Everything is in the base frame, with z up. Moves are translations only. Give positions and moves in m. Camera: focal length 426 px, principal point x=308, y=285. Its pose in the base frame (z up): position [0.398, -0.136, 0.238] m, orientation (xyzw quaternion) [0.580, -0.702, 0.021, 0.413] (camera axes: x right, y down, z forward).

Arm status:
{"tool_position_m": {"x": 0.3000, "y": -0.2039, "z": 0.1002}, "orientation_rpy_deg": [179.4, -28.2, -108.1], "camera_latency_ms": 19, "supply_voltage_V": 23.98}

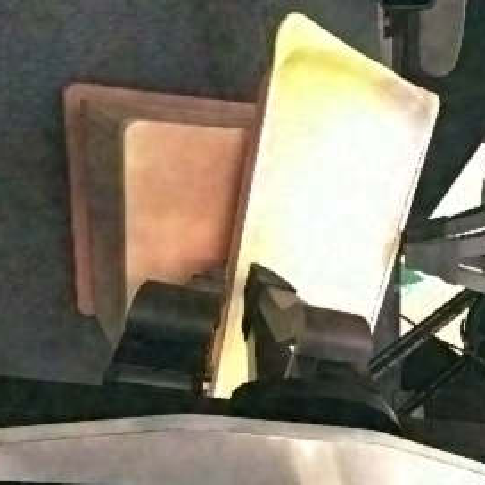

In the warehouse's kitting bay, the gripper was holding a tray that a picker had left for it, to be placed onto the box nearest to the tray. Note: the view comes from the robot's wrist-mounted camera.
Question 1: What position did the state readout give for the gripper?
{"x": 0.3000, "y": -0.2039, "z": 0.1002}
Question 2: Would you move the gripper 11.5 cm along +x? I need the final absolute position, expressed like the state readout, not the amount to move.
{"x": 0.4150, "y": -0.2039, "z": 0.1002}
